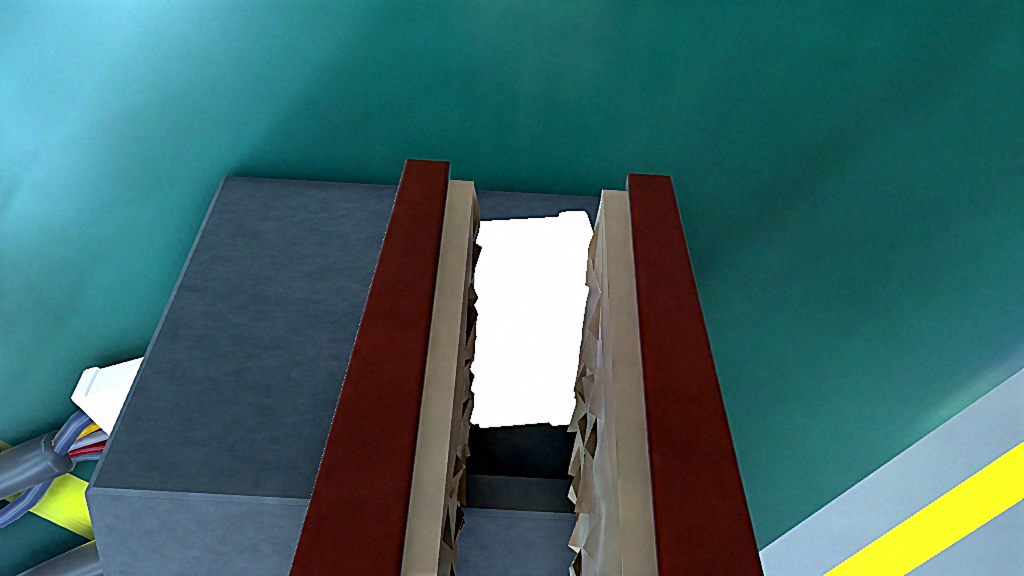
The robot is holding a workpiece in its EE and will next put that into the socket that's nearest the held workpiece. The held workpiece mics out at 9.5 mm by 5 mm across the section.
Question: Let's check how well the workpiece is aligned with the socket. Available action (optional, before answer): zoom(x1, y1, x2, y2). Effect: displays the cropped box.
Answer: zoom(320, 130, 700, 510)
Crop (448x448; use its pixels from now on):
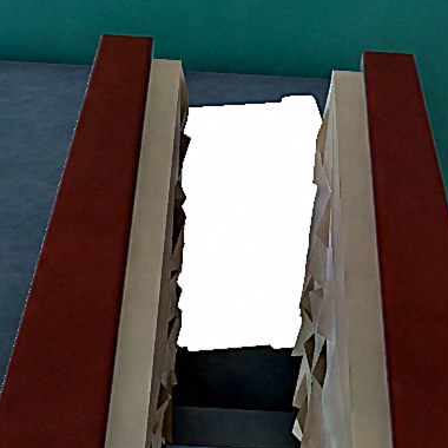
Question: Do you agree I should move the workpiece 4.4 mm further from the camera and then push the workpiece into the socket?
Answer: No. That move goes the wrong way. Tilt the workpiece's tail end 4.4 degrees further from the camera, pivoting on its leading end. Roll it 11.4 degrees clockwise, as seen from its tail end. Move the workpiece 4.4 mm nearer to the camera. Then guide it straight in.
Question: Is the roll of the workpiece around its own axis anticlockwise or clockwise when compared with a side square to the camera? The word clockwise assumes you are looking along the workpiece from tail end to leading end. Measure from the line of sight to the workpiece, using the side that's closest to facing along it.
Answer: anticlockwise
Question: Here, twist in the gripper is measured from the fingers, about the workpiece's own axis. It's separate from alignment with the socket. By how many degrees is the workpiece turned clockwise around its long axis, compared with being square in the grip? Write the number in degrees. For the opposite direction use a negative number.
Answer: -11.2
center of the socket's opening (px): [225, 371]
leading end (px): [234, 329]
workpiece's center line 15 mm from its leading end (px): [247, 181]
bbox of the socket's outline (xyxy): [140, 332, 308, 413]
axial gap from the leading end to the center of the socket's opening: 0.3 mm
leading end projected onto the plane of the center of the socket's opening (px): [234, 332]
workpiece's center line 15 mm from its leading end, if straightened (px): [245, 170]
